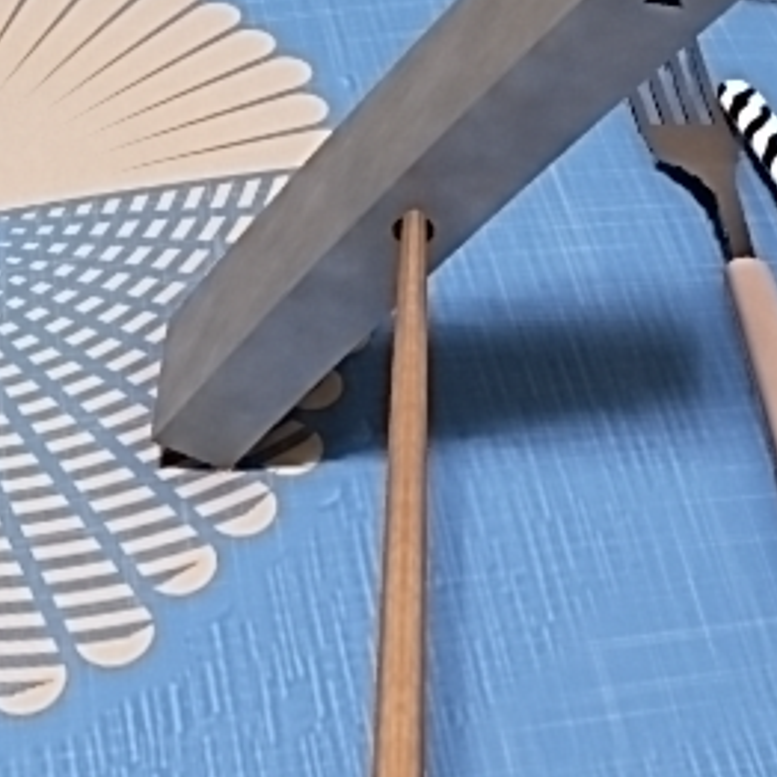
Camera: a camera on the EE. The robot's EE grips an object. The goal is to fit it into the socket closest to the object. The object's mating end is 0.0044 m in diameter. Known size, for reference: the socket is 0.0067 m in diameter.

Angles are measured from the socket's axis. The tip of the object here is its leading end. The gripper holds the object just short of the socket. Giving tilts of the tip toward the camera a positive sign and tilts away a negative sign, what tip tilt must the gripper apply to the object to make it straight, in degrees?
+5°
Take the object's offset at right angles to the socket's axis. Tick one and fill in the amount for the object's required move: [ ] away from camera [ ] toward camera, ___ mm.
Away from camera, 4 mm
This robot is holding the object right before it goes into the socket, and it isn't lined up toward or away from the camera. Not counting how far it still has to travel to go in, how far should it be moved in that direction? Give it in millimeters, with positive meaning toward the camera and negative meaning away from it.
-4 mm
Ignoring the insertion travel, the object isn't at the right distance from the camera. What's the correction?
Move it farther from the camera.
